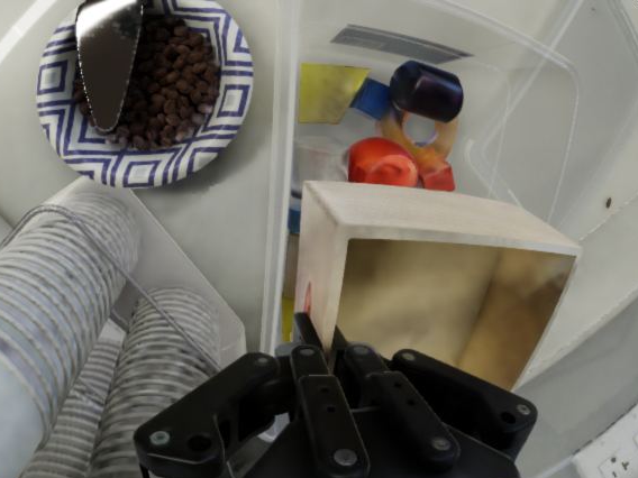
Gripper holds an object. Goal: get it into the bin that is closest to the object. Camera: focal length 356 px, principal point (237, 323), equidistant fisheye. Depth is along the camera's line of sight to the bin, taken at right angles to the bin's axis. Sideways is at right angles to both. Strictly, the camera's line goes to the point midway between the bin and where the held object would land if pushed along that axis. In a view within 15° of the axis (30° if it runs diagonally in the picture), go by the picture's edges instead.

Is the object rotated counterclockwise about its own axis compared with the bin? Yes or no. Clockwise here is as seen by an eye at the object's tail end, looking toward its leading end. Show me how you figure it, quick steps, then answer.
Across its leading end, its midline runs from (295, 296) to (484, 294)
Matched to the bin, that would run from (295, 293) to (483, 297)
So it's rolled about 2° counterclockwise
Final answer: yes

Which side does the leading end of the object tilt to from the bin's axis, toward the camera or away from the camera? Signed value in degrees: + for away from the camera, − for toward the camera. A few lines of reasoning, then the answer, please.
If it were straight, the object would be seen about 42° from end-on
It's seen about 41° from end-on
Its tail end leans 42 - 41 = 1° toward the camera, so its leading end points away from the camera
Final answer: +1
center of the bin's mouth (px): (425, 280)
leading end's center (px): (402, 295)
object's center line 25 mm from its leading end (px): (419, 319)
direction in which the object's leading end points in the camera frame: [-0.02, -0.60, 0.80]
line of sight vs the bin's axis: 42 degrees
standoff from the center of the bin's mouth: 8.4 mm
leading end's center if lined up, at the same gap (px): (431, 287)
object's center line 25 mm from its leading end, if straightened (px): (419, 320)
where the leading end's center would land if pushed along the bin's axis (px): (397, 287)
